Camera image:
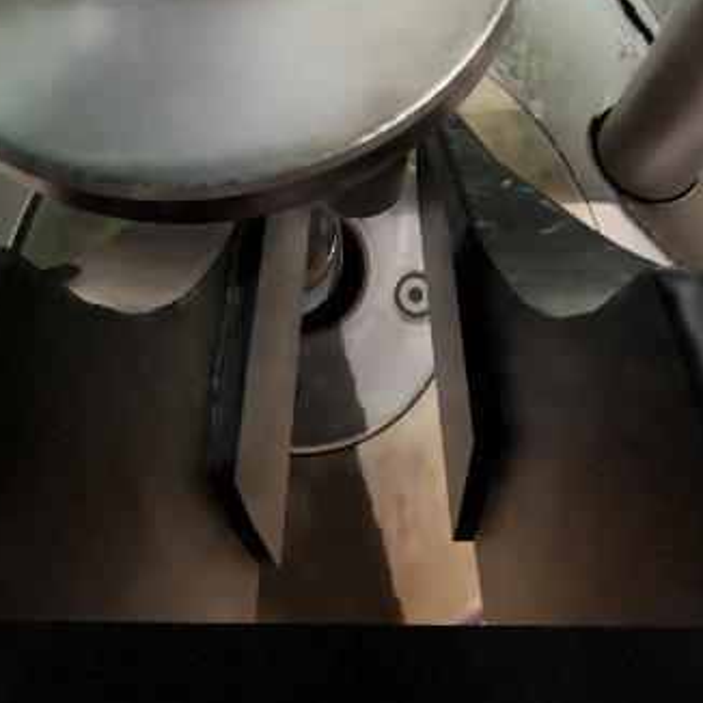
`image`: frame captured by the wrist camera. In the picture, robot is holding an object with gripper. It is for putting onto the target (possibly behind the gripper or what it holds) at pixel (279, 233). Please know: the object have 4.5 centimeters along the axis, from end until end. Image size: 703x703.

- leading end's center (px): x=359, y=175
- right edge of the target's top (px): x=339, y=224
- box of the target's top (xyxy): [219, 174, 340, 297]
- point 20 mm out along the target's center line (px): x=270, y=199
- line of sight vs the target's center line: 17°
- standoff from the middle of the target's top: 11 mm
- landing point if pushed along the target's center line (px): x=359, y=195
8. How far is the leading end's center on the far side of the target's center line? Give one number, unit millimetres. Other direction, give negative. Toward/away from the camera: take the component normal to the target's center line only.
5
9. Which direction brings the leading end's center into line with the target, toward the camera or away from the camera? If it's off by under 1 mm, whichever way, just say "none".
toward
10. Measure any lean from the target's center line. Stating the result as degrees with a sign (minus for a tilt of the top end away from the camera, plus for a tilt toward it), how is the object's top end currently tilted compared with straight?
-8°
